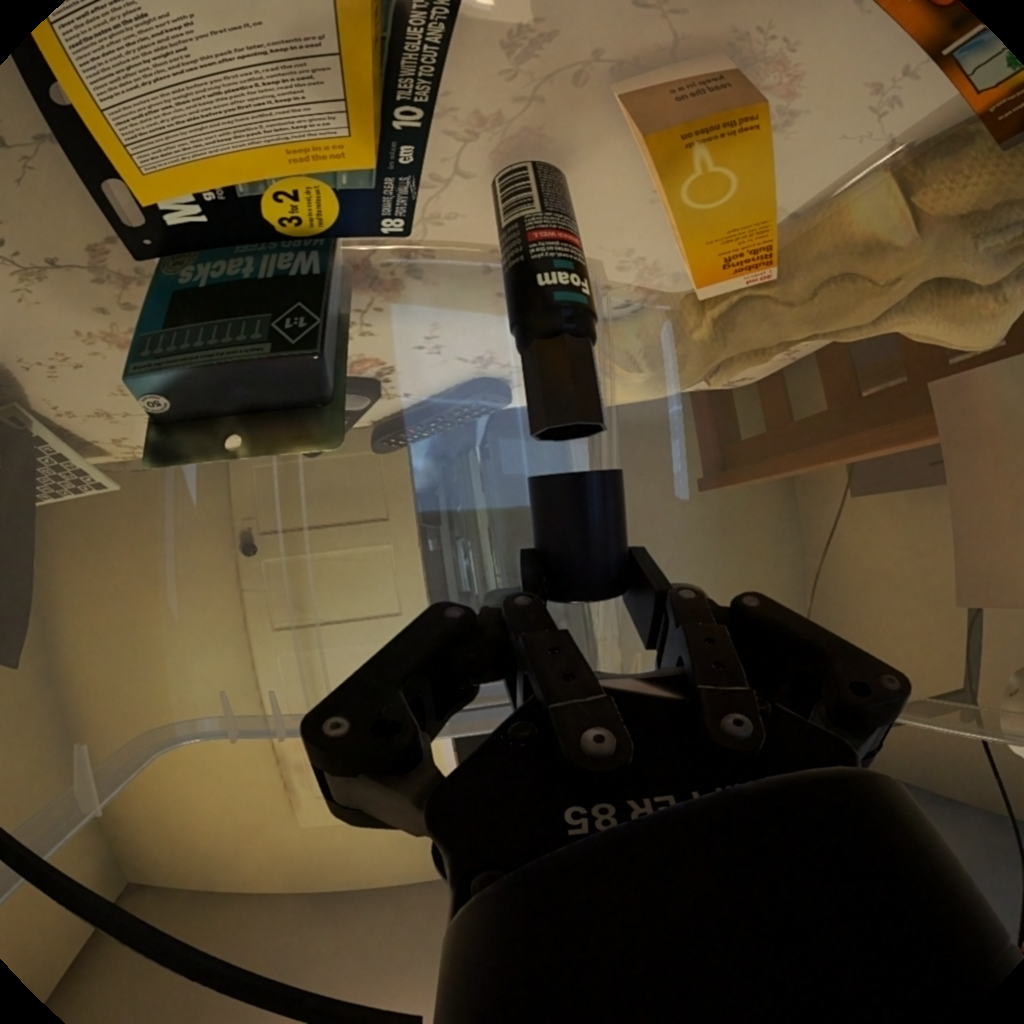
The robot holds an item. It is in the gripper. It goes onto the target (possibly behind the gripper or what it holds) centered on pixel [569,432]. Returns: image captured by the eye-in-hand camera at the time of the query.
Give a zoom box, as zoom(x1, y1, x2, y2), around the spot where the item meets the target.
zoom(400, 410, 710, 720)
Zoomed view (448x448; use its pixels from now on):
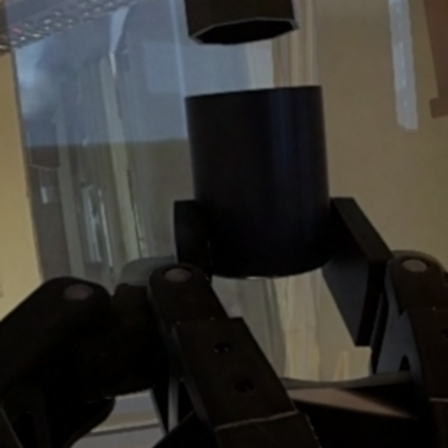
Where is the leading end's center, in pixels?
(252, 91)
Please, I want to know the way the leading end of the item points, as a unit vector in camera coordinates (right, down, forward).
[-0.09, -1.00, -0.05]
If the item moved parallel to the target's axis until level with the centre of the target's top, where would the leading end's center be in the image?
(244, 32)
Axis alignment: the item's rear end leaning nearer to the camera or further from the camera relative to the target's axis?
Further
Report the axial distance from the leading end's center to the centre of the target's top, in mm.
15.2
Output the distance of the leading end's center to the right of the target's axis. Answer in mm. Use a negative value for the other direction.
0.0
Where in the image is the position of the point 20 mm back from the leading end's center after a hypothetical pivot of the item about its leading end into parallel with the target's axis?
(262, 171)
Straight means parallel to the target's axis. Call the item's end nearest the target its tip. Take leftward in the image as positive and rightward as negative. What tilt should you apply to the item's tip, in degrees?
2°
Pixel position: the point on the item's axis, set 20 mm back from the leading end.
(259, 171)
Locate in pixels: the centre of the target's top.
(245, 32)
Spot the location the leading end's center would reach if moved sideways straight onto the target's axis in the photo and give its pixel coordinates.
(253, 91)
